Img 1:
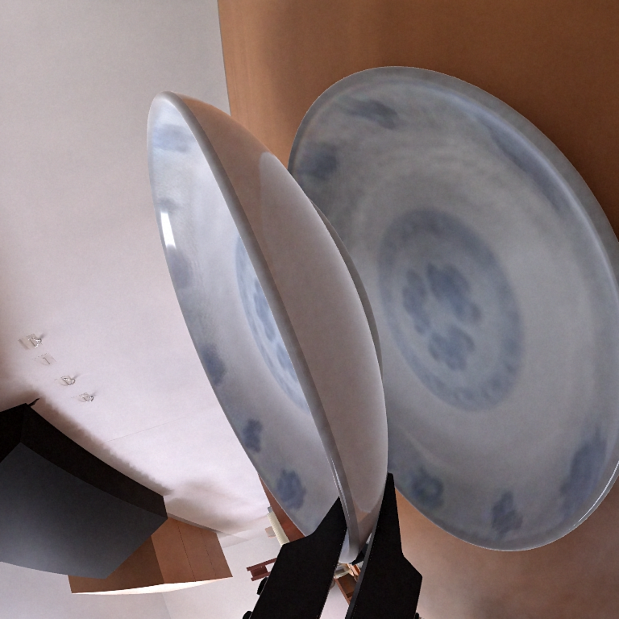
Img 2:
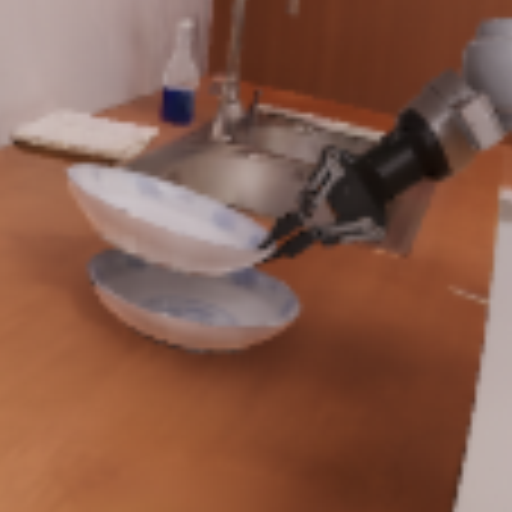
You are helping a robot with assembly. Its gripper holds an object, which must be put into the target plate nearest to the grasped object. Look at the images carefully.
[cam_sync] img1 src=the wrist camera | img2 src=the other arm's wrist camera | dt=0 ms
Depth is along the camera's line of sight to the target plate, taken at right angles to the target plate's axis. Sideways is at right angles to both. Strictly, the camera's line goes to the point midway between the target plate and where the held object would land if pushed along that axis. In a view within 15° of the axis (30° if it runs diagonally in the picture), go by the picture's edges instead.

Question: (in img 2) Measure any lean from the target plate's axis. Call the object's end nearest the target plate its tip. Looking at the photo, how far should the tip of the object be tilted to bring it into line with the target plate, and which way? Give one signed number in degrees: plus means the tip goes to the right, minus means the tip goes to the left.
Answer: 9°
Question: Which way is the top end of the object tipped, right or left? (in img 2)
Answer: It's tipped right.
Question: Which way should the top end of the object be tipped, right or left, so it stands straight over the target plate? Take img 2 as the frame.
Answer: It should be tipped left.
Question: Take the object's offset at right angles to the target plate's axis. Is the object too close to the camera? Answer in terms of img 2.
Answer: No.
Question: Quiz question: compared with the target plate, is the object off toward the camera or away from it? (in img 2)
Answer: Away from it
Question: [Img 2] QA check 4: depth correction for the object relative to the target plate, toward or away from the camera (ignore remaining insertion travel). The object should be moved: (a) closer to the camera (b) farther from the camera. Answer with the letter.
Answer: a
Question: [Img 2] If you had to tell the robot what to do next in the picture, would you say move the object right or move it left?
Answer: I'd say move it right.
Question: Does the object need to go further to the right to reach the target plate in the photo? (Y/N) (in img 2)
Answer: Y
